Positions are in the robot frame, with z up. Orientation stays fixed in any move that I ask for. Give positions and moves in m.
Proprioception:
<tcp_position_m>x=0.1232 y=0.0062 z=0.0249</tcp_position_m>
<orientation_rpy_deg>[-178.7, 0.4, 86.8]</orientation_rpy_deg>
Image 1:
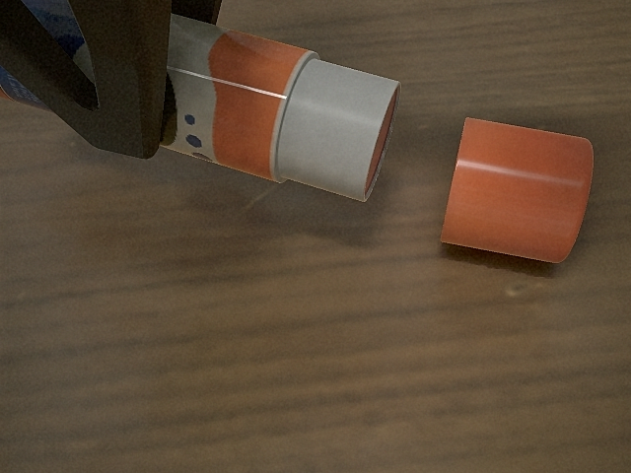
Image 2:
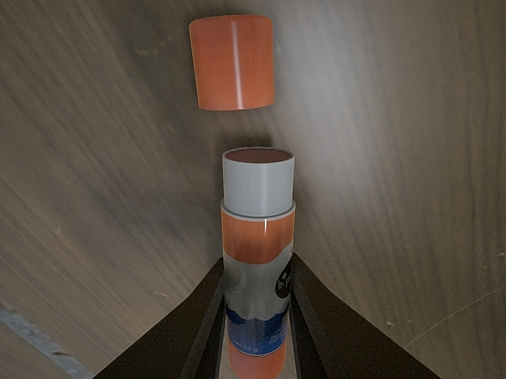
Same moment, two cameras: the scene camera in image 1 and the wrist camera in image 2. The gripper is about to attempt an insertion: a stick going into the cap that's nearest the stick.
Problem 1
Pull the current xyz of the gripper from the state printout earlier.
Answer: x=0.1232 y=0.0062 z=0.0249
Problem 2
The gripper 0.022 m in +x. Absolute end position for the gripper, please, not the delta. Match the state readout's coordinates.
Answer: x=0.1452 y=0.0062 z=0.0249
